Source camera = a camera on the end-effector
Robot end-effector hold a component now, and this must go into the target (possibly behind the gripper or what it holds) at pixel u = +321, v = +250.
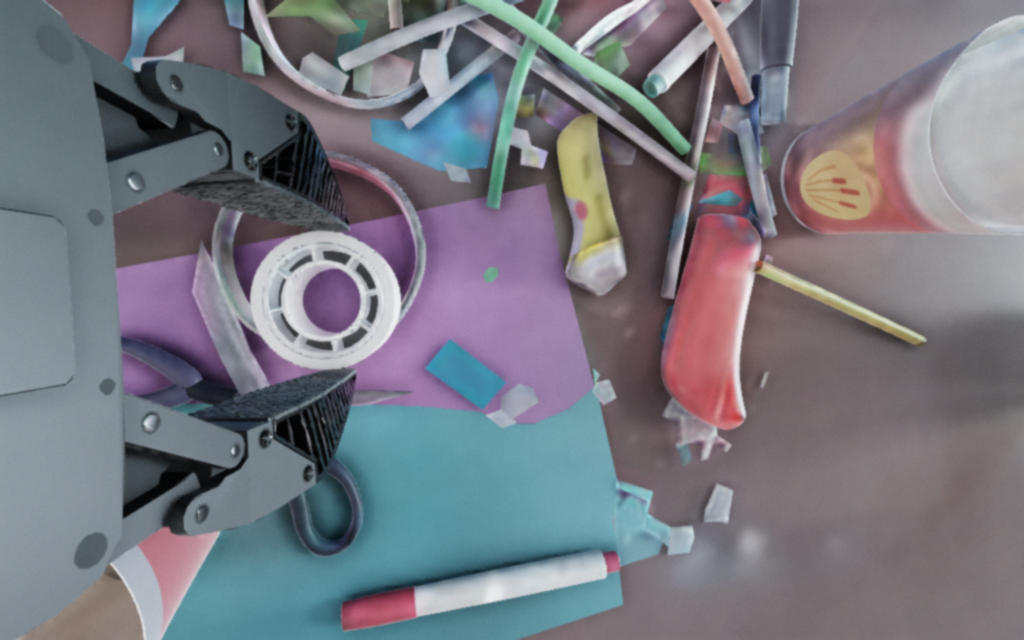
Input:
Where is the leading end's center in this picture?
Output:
(336, 300)
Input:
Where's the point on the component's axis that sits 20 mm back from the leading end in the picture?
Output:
(324, 300)
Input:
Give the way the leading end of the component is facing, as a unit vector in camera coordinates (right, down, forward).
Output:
[-0.13, -0.04, 0.99]
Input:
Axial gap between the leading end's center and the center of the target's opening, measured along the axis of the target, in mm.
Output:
Can't tell exactly when looking along the axis: roughly 0 to 12 mm. A side view would settle it.
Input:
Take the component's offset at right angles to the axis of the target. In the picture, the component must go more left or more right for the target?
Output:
More left
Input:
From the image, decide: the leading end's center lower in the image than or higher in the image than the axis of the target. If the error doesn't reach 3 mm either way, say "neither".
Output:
lower
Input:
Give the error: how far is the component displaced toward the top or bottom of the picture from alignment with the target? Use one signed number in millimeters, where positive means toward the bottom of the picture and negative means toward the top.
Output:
+21.3 mm
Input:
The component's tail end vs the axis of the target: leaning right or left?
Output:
left
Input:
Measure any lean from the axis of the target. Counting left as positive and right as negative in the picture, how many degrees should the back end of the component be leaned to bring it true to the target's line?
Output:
-3°
